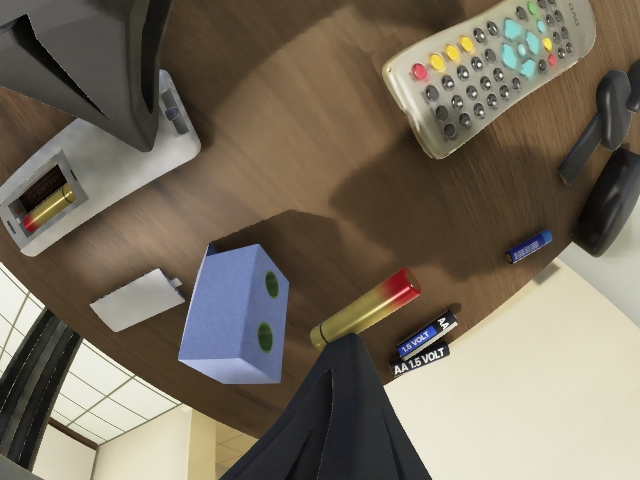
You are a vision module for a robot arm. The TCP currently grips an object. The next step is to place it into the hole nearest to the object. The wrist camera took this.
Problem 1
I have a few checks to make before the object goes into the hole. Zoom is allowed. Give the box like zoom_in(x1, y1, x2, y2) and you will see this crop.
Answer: zoom_in(240, 260, 430, 450)
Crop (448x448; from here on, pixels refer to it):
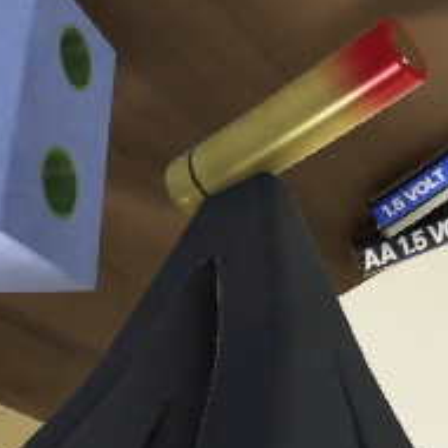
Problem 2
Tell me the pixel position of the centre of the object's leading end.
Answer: (184, 191)
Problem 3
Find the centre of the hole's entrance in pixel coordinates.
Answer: (60, 182)
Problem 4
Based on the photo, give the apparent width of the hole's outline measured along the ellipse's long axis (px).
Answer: 66 px
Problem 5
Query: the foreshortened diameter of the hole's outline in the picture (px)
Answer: 32 px
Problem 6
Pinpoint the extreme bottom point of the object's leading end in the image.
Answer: (196, 219)
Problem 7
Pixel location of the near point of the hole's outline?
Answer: (43, 183)
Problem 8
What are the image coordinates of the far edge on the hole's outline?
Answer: (75, 181)
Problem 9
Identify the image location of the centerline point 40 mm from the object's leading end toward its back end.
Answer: (382, 64)
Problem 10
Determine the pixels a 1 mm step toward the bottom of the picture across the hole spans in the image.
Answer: 5.7
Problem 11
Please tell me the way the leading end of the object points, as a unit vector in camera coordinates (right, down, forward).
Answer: [-0.68, 0.59, 0.45]
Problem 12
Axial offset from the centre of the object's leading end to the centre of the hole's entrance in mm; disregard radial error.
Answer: 22.0 mm
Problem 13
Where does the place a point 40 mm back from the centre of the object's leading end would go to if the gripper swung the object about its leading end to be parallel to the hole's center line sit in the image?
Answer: (432, 151)
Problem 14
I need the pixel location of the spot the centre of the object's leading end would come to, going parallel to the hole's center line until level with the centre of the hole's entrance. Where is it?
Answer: (65, 203)
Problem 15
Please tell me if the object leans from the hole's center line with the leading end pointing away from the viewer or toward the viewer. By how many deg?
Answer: Away, 21°
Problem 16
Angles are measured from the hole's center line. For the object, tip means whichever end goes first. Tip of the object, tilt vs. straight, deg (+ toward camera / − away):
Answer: -21°
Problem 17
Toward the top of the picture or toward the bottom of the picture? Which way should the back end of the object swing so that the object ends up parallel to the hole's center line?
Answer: Down
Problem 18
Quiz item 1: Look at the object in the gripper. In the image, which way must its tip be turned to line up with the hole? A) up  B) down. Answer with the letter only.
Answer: A
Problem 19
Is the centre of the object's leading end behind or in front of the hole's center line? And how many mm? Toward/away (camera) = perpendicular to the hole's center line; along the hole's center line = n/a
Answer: Behind, 1.1 mm
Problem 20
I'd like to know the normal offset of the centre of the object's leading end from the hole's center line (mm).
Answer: 3.9 mm
